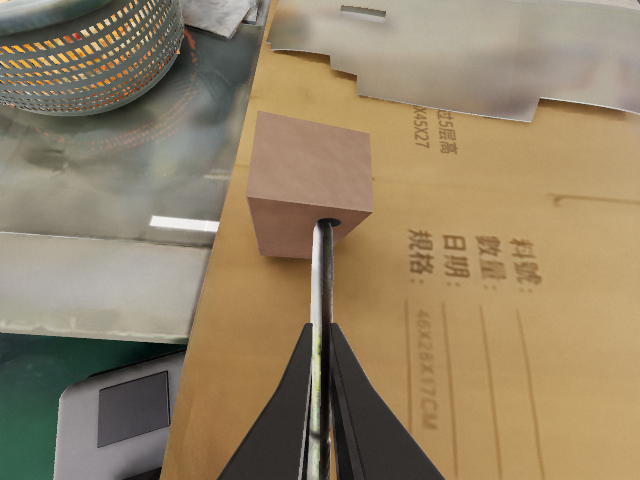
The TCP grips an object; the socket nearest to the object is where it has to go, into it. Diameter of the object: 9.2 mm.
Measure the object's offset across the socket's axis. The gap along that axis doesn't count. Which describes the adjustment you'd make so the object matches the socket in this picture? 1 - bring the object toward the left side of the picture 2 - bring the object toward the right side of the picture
2
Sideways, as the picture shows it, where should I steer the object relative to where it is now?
Further right
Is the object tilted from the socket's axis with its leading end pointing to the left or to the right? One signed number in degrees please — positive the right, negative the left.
0
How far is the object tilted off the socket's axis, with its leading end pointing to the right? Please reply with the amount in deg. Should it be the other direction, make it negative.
0
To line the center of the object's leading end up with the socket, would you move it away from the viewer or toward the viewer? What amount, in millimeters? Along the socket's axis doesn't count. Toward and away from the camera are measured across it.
4 mm away
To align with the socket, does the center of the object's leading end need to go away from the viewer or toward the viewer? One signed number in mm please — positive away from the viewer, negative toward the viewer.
4
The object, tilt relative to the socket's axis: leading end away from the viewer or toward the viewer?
Toward
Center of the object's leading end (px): (323, 221)
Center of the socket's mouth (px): (328, 222)
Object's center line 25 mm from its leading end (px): (322, 279)
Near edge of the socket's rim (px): (329, 218)
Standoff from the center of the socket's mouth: 1 mm
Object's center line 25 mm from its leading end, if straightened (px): (322, 279)
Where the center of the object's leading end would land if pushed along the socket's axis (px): (323, 219)
